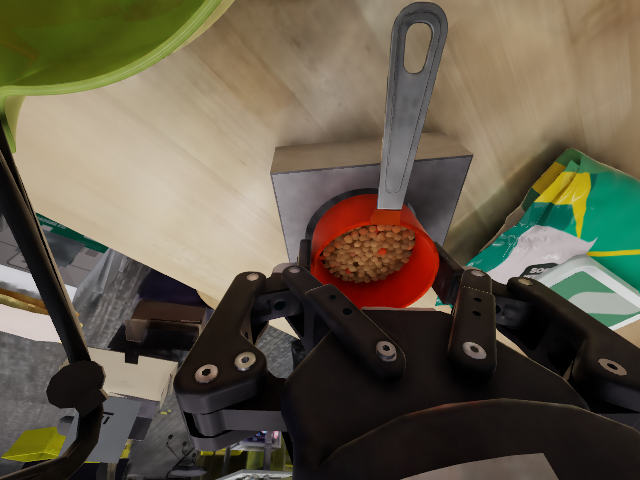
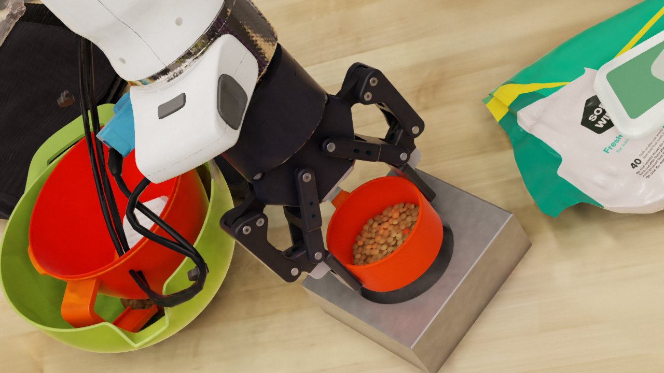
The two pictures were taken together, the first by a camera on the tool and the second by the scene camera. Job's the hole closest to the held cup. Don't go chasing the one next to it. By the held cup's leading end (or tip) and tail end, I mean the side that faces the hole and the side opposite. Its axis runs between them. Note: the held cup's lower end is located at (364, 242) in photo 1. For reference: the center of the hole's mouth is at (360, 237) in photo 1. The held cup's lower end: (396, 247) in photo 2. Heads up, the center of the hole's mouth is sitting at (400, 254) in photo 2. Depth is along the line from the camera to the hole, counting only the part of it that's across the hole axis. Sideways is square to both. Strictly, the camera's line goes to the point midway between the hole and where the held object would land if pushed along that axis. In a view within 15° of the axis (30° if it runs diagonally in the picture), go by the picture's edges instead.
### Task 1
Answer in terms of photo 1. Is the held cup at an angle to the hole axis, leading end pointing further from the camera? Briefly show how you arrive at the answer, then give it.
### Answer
If it were straight, the held cup would be seen about 43° from end-on
It's seen about 36° from end-on
Its tail end leans 43 - 36 = 7° nearer to the camera, so its leading end points further from the camera
So: Yes
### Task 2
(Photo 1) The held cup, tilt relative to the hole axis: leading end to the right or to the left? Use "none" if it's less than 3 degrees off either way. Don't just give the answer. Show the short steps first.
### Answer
Leading end at (364, 242)
30 mm back along its center line: (372, 271)
If it were straight, that would be at (374, 275)
The difference has a component of 0.2 px to the left
At about 1.72 px/mm, that's 0.2 / 1.72 = 0.1 mm
Its tail end leans asin(0.1 / 30) = 0° that way
So: none
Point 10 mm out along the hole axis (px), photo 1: (363, 247)
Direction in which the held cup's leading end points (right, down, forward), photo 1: [-0.01, -0.57, 0.82]
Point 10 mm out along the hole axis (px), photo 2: (394, 246)
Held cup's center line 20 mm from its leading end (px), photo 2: (382, 231)
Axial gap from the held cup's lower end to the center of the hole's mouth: 6.2 mm
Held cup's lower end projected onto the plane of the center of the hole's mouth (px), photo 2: (400, 251)
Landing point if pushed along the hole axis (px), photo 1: (363, 236)
